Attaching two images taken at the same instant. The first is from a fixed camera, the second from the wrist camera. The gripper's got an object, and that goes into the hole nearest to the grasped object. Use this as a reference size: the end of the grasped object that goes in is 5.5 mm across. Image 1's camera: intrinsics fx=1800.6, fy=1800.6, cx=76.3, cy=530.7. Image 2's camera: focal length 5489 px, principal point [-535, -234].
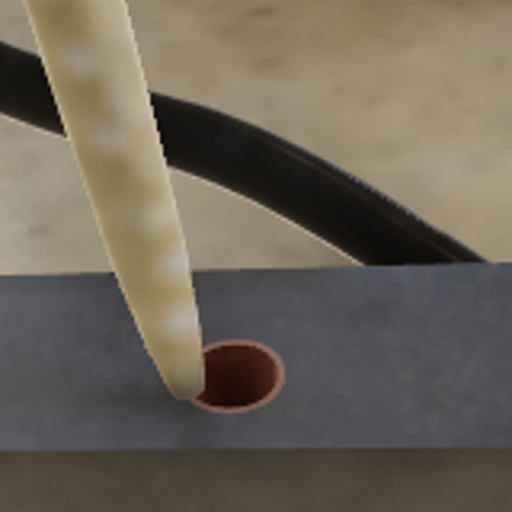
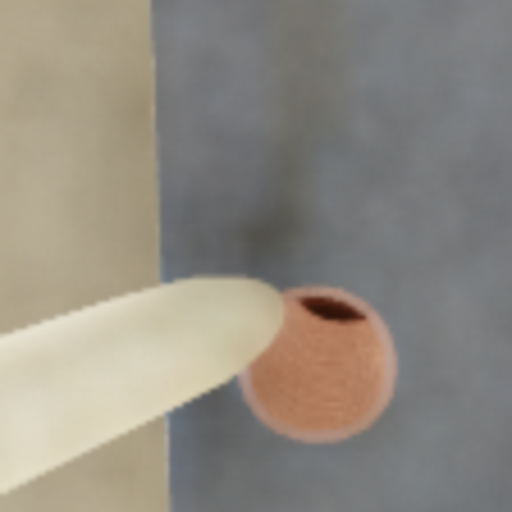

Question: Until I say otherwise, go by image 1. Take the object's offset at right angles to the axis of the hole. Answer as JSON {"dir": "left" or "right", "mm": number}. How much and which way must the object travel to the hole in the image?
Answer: {"dir": "right", "mm": 3.3}
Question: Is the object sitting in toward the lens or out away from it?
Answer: in
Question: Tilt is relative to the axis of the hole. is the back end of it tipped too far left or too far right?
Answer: left
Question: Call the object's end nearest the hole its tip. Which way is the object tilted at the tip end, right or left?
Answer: Right
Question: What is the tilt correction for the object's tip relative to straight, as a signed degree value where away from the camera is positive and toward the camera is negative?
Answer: -6.9°
